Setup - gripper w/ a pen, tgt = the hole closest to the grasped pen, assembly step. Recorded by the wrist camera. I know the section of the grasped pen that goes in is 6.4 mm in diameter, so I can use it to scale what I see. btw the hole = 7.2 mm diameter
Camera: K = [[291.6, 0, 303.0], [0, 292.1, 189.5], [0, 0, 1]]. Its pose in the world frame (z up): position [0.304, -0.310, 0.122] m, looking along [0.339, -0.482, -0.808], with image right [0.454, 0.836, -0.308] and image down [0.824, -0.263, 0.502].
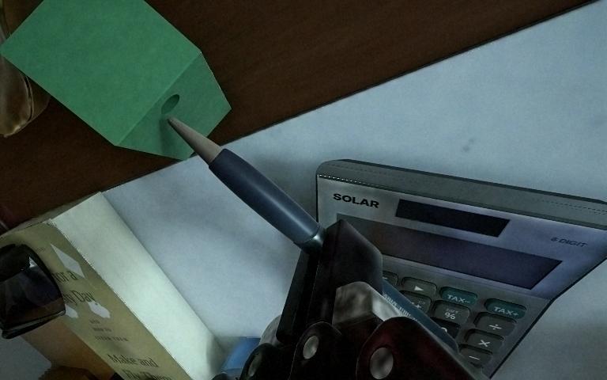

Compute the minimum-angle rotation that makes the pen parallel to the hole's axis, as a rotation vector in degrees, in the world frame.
[3, -7, 7]

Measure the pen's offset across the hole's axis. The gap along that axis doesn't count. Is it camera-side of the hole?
Yes.

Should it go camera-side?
No.

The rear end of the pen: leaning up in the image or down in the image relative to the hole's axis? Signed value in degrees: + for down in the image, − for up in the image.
0

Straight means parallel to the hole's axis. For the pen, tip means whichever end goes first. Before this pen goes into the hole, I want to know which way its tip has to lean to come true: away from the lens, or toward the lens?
Away from the lens

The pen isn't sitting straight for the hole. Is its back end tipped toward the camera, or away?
Away
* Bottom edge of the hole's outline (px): (161, 113)
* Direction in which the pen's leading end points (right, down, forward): [-0.71, -0.64, -0.29]
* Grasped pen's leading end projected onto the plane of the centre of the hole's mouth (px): (159, 110)

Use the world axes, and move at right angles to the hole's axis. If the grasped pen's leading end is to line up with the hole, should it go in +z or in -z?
-z
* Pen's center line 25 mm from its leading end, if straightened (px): (238, 176)

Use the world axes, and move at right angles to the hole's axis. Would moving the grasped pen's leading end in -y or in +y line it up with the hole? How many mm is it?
+y, 1 mm
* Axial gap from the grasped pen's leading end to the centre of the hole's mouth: 3 mm
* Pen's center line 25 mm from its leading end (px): (237, 176)

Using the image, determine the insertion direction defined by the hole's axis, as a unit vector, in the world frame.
[-0.91, -0.41, 0.00]
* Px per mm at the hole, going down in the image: 3.5
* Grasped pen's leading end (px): (168, 117)

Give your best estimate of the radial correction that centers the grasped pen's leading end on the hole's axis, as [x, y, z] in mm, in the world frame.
[-0.3, 0.6, -4.3]
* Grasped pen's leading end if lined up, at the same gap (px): (178, 111)
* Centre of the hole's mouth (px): (170, 104)
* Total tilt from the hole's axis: 10°
